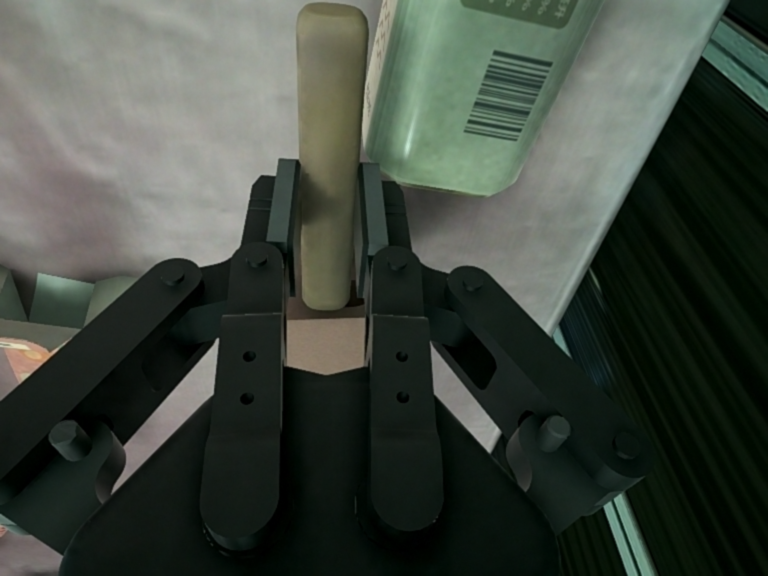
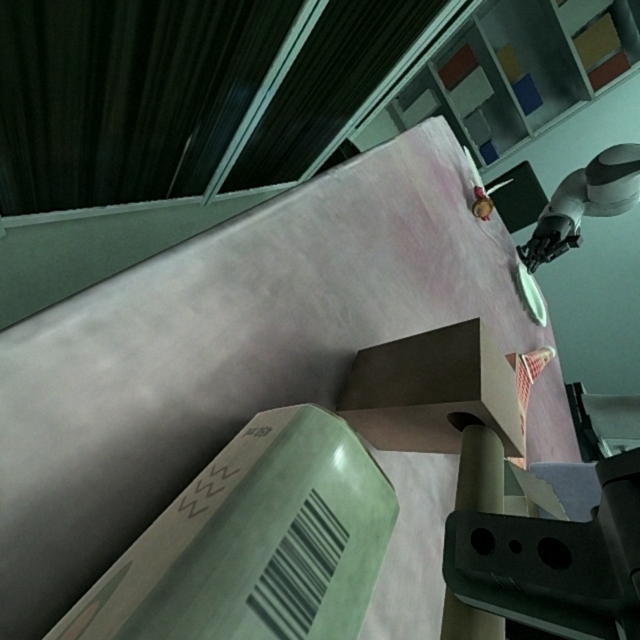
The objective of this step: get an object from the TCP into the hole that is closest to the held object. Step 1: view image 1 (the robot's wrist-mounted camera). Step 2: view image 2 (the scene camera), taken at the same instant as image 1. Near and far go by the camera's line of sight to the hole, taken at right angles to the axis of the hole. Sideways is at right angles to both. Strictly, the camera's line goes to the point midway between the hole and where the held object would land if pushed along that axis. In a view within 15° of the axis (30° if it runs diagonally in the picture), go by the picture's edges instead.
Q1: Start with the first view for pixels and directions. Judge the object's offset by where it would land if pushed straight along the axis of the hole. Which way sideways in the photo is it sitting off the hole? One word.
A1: left

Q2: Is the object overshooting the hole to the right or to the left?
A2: left

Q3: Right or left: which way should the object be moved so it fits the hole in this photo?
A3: right

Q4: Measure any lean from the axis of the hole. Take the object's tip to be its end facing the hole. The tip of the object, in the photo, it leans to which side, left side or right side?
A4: left

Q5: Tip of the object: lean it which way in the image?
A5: Right

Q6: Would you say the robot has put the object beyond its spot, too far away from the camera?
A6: No
